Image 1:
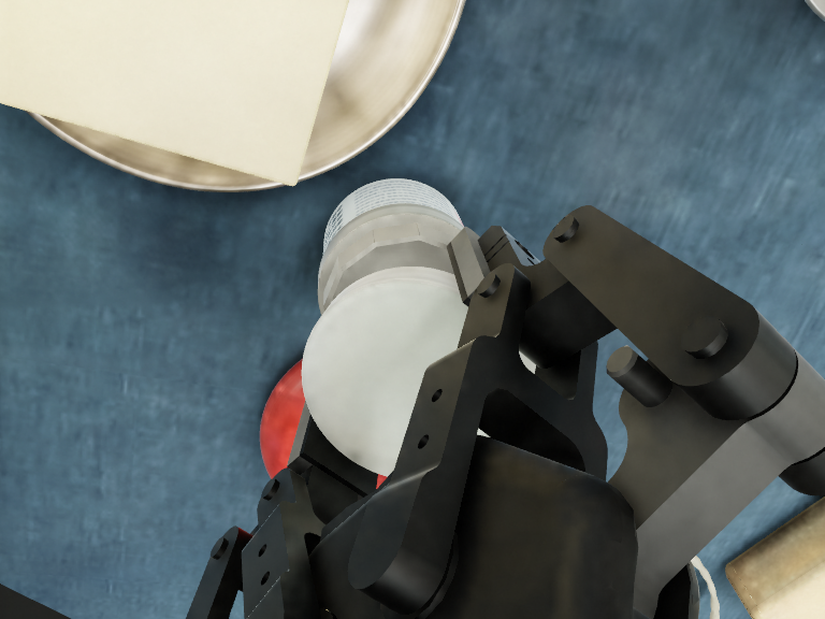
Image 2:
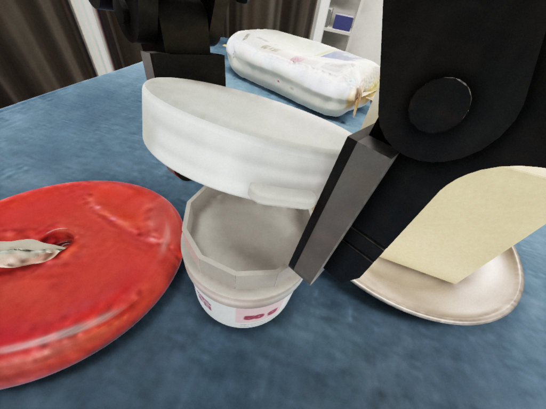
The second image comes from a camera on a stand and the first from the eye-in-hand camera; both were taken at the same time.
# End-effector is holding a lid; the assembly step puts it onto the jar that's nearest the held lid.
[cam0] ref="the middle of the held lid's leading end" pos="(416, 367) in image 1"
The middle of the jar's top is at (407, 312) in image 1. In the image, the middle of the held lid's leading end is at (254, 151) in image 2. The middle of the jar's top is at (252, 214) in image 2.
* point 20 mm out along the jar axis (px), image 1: (414, 351)
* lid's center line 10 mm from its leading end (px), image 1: (410, 386)
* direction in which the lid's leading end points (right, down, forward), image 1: [0.15, -0.35, 0.92]
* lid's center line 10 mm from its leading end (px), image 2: (264, 113)
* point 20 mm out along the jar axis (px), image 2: (257, 168)
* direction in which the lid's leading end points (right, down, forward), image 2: [-0.27, 0.82, 0.49]
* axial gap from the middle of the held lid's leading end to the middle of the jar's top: 25.2 mm
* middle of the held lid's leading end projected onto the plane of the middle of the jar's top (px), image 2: (248, 213)
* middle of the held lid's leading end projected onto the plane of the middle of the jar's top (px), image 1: (406, 316)
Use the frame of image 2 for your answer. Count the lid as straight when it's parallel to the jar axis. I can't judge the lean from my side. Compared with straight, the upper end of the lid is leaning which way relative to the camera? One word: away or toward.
away
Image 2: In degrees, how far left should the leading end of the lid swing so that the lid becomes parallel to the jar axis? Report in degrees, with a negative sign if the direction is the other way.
-8.2
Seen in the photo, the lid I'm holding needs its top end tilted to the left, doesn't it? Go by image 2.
Yes
